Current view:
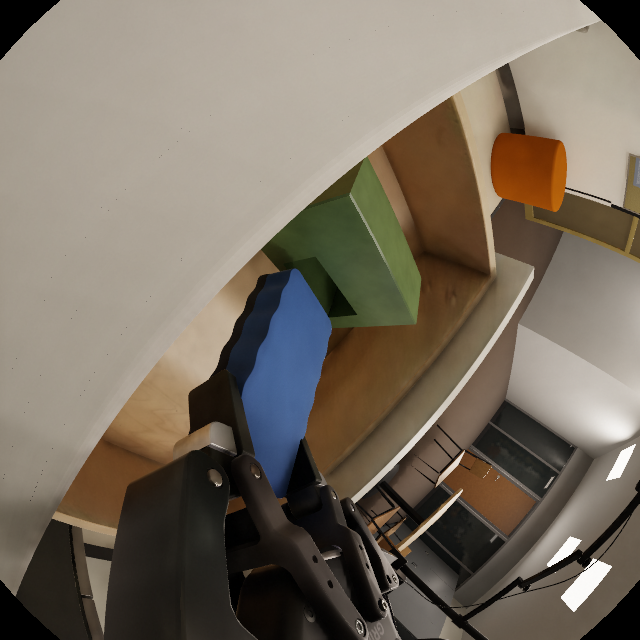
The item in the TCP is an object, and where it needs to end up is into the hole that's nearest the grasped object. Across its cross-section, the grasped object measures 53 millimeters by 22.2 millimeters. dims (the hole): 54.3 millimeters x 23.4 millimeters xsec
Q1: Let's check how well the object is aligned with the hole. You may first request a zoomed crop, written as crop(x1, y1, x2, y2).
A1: crop(200, 190, 480, 470)
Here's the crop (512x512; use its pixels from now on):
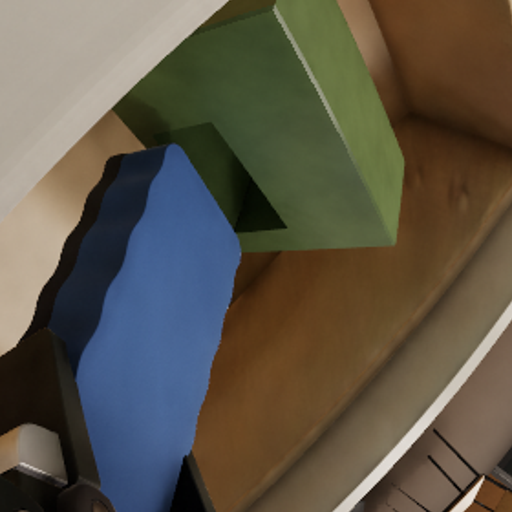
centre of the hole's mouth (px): (224, 184)
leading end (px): (183, 199)
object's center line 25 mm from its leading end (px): (159, 262)
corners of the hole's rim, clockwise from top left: (150, 135), (211, 121), (289, 229), (233, 233)
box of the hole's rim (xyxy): [150, 121, 289, 233]
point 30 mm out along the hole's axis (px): (196, 262)
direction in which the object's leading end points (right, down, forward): [0.23, -0.77, 0.59]
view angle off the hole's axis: 55 deg
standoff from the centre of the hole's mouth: 10.7 mm
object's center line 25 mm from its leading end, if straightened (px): (156, 266)
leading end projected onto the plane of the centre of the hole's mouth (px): (193, 174)
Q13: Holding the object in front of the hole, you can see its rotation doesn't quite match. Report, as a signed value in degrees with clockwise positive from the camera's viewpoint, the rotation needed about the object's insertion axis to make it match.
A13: -4 degrees
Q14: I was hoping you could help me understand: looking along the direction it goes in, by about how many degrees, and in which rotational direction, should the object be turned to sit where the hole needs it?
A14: 4° counterclockwise
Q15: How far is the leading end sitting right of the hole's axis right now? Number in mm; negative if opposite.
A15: -10.7
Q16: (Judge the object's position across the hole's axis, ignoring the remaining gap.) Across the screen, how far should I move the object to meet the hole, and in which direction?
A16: 10.7 mm to the right
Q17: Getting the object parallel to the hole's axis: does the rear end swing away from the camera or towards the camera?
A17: away
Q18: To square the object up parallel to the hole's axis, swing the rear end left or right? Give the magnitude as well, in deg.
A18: 2 deg left
